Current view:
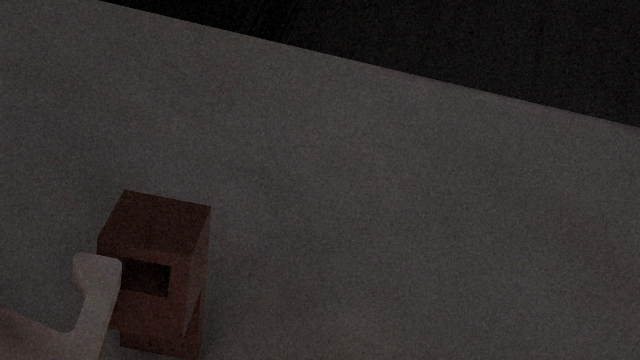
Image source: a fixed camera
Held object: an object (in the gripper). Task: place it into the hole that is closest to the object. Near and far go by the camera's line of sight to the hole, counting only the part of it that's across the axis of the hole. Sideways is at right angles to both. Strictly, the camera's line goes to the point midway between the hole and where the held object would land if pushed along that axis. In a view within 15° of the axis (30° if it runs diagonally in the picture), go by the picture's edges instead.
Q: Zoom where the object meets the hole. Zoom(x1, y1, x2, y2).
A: zoom(0, 140, 220, 360)
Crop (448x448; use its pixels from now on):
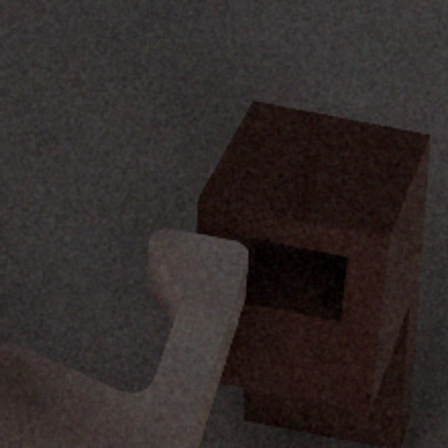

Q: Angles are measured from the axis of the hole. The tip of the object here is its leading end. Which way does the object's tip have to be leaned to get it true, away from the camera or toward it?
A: Away

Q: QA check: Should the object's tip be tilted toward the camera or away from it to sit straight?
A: The tip should be tilted 13° away from the camera.

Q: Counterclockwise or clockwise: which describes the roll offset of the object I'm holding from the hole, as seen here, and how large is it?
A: Clockwise, 3°.

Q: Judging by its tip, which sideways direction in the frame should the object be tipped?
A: Right

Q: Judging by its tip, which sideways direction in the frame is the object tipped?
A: Left

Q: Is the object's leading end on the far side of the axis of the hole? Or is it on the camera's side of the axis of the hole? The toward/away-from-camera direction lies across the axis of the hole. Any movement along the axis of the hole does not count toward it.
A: Camera's side
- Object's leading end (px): (202, 255)
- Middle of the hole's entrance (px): (289, 279)
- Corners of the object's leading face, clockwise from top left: (156, 225), (251, 243), (247, 285), (155, 267)
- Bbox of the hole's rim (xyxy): [232, 235, 347, 321]
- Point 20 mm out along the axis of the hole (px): (248, 366)
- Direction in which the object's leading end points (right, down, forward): [0.09, -0.69, 0.72]
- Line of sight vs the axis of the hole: 38 degrees
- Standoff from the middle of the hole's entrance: 9.1 mm
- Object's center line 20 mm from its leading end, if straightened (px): (154, 345)
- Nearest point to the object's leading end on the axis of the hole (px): (271, 317)
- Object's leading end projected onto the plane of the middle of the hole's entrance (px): (222, 218)
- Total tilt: 15 degrees
